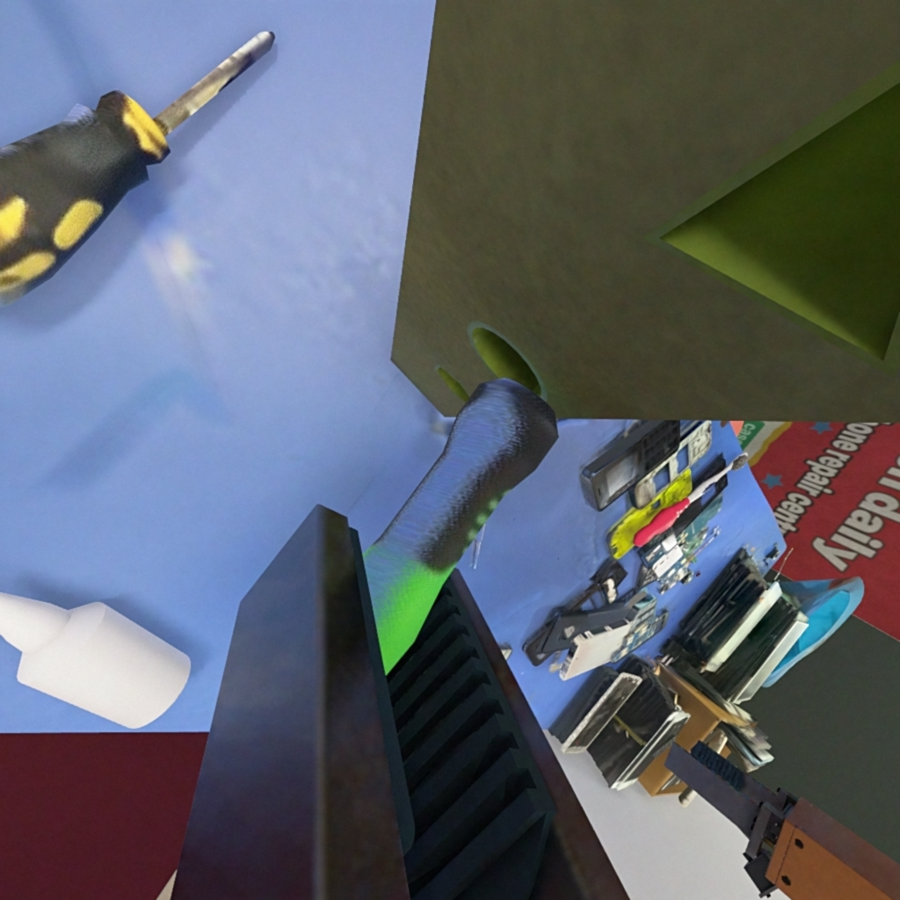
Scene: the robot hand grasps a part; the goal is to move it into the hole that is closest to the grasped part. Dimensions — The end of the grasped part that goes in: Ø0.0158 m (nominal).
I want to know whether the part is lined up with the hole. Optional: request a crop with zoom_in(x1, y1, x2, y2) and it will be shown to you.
zoom_in(290, 170, 810, 690)
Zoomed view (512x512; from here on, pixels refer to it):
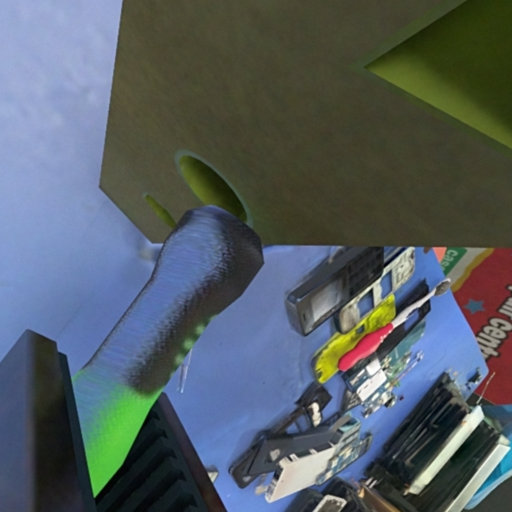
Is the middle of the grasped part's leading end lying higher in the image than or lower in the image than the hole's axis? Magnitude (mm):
lower, 6.9 mm
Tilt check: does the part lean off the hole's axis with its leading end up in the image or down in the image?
up
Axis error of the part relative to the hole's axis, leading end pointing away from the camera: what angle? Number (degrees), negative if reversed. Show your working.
If it were straight, the part would be seen about 73° from end-on
It's seen about 78° from end-on
Its back end leans 78 - 73 = 5° farther from the camera, so its leading end points closer to the camera
=> -5
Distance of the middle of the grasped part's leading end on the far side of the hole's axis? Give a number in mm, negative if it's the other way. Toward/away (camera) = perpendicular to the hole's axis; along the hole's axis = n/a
-7.7
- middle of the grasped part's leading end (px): (233, 224)
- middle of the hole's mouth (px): (212, 192)
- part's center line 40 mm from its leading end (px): (98, 414)
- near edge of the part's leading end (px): (243, 219)
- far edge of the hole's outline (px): (203, 203)
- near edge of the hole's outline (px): (222, 178)
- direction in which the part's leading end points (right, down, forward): [0.58, -0.81, -0.01]
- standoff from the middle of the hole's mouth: 3.8 mm
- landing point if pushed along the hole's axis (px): (249, 209)
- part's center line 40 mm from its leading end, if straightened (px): (63, 393)
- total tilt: 11 degrees
